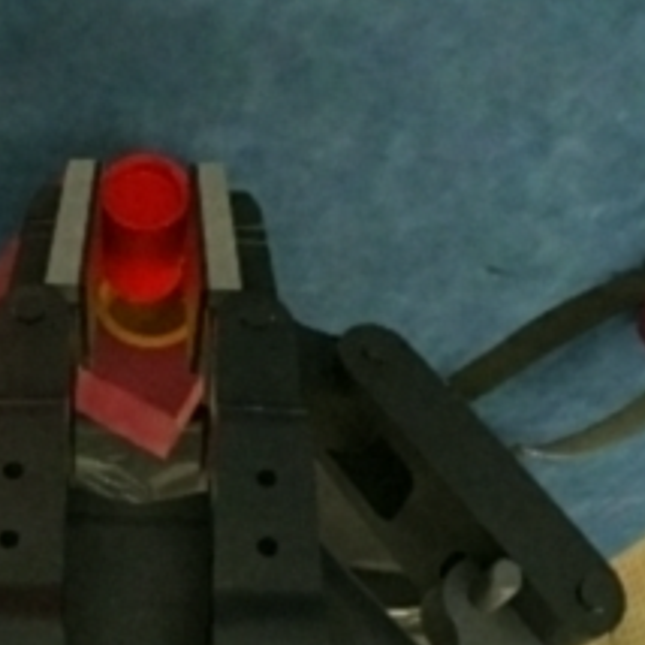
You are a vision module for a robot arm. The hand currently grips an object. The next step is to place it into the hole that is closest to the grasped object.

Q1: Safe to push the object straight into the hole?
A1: No. Move the object 2.5 mm to the right and 2.8 mm nearer to the camera. Then guide it straight in.
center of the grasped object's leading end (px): (142,267)
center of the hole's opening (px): (150,292)
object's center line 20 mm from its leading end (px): (143,221)
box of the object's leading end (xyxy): [103, 234, 180, 302]
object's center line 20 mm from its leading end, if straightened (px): (144,222)
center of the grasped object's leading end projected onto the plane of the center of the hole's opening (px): (141,280)
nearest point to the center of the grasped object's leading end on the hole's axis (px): (152,279)
